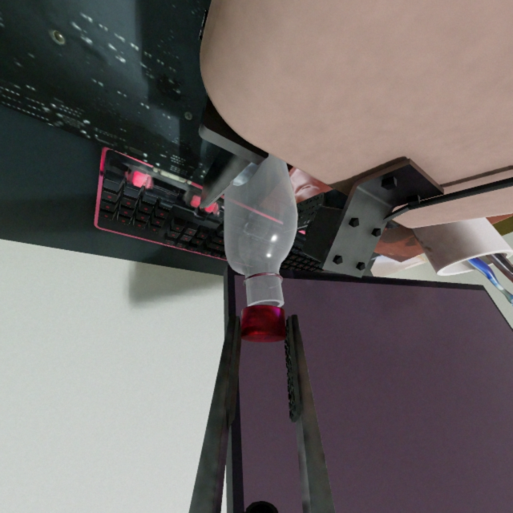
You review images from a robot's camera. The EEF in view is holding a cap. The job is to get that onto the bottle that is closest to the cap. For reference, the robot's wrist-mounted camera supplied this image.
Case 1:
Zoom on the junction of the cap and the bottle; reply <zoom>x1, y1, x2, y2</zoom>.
<zoom>210, 260, 310, 360</zoom>
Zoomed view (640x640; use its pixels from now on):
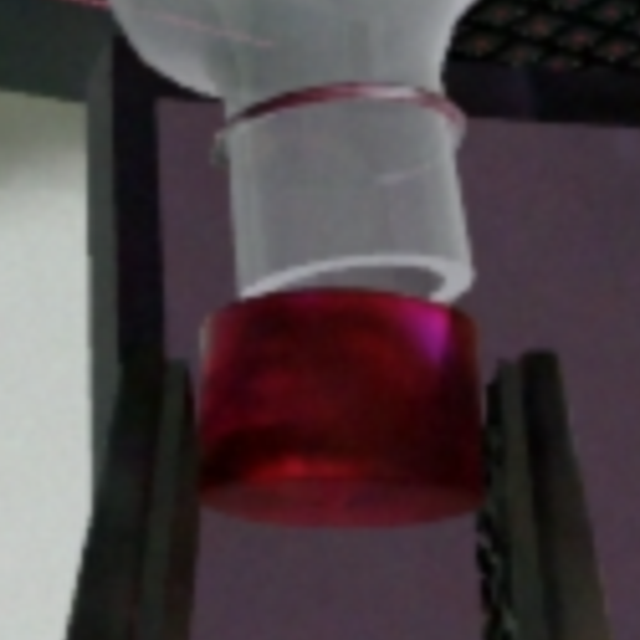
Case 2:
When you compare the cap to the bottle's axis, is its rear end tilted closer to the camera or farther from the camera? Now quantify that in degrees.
Closer, 2°
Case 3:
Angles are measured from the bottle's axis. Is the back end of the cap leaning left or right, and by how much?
Left, 6°
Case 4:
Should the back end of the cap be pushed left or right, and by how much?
Right, 6°
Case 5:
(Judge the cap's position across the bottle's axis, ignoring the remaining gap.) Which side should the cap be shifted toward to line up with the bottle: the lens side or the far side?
the lens side
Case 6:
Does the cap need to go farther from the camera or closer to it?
Closer to the camera, by 5.2 mm.
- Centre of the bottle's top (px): [356, 292]
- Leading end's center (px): [338, 331]
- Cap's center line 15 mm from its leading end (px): [339, 477]
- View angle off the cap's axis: 74°
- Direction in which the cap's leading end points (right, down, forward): [0.01, -0.85, 0.52]
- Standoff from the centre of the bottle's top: 2.6 mm
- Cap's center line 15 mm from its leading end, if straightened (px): [354, 477]
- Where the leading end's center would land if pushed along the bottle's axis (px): [336, 307]
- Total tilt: 6°
